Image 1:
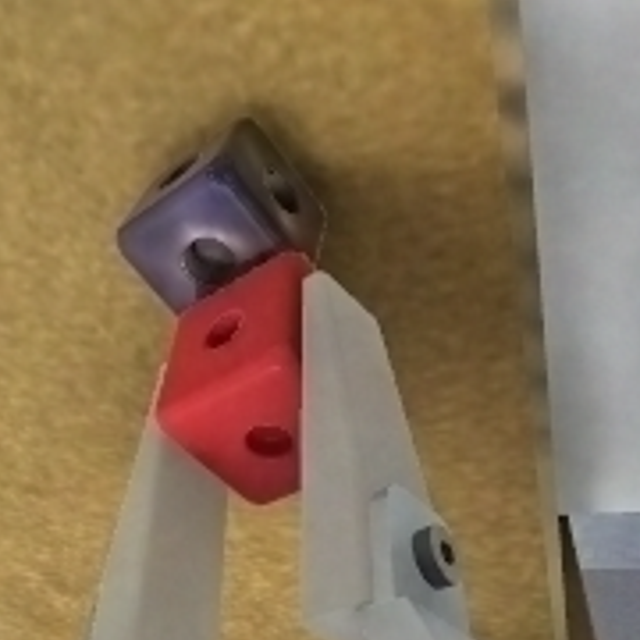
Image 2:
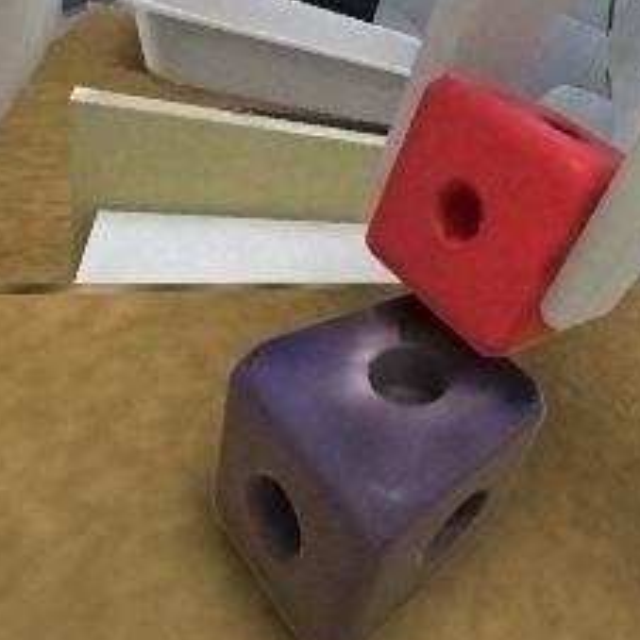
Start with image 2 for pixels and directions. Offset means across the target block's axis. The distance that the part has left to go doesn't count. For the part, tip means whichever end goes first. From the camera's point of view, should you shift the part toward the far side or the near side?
The near side
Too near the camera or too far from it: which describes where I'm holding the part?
Too far from it.
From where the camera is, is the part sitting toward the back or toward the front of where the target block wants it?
back
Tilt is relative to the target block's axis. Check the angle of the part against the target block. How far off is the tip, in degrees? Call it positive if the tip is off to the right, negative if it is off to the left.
-5°
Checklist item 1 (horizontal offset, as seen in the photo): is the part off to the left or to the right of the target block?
Right
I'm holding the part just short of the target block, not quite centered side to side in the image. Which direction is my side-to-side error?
Rightward.
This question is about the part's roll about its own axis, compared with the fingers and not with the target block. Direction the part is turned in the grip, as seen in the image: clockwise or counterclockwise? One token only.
clockwise
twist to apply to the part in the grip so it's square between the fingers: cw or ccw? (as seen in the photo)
ccw
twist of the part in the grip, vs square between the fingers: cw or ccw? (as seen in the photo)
cw
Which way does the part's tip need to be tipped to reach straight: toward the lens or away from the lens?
Away from the lens, by 7°.
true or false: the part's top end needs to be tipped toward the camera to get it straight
true
